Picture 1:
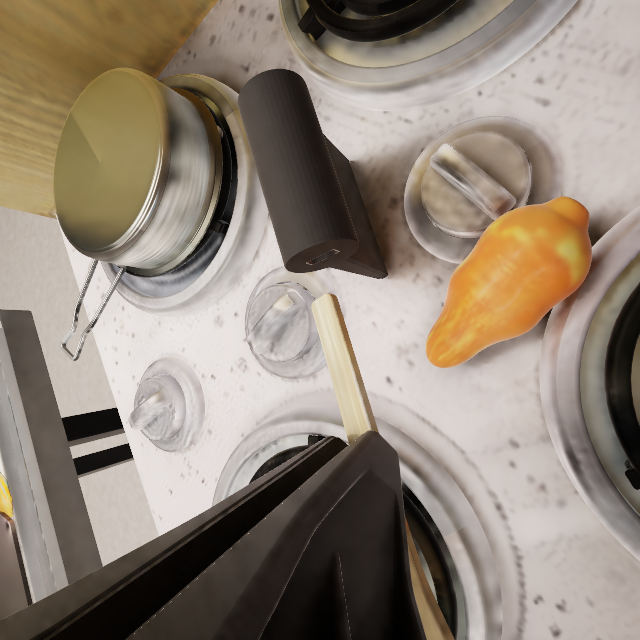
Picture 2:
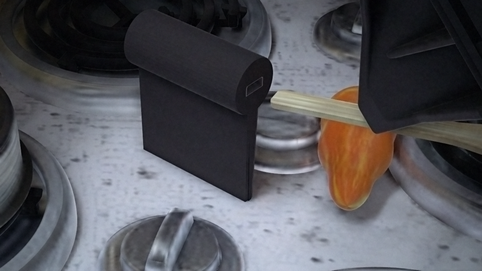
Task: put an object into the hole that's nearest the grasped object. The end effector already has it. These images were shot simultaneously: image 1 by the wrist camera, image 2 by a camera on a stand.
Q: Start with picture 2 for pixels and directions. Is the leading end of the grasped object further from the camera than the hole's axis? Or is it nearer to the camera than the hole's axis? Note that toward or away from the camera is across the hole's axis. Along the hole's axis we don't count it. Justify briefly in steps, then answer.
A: Picture 2: leading end at (275, 98), hole at (254, 86)
Picture 1: leading end at (322, 298), hole at (322, 257)
Let g be the gap along the axis, d the offset away from picture 2's camera, and s the offset downward in picture 2
s ≈ 0.8 mm
In picture 2 it looks 8.6 mm out along the axis: 0.86 g + 0.5 d = 8.6
In picture 1 it looks -3.6 mm across the axis (right is positive): 0.97 d - 0.25 s = -3.6
Solving: g = 12.0 mm, d = -3.5 mm
Answer: nearer

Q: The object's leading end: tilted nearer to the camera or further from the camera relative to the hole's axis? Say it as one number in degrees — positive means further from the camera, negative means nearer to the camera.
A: 3

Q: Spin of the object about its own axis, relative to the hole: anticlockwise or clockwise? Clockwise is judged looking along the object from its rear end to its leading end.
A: anticlockwise

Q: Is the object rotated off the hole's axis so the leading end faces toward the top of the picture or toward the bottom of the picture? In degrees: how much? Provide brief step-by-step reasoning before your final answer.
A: Leading end at (275, 98)
50 mm back along its center line: (399, 122)
If it were straight, that would be at (392, 151)
The difference has a component of 29.0 px toward the top of the picture
At about 2.96 px/mm, that's 29.0 / 2.96 = 9.8 mm
Its rear end leans asin(9.8 / 50) = 11° that way, so its leading end points toward the bottom of the picture
Answer: 11° down
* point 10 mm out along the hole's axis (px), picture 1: (332, 288)
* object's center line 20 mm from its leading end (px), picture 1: (341, 363)
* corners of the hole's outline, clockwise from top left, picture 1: (306, 262), (332, 249), (338, 252), (312, 264)
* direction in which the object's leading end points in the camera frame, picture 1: [-0.25, -0.89, 0.38]
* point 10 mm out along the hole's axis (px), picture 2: (276, 96)
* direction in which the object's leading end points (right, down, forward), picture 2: [-0.82, -0.18, 0.54]
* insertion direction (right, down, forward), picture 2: [-0.78, -0.38, 0.50]
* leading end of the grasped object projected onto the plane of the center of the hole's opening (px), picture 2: (249, 86)
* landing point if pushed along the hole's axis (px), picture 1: (310, 260)
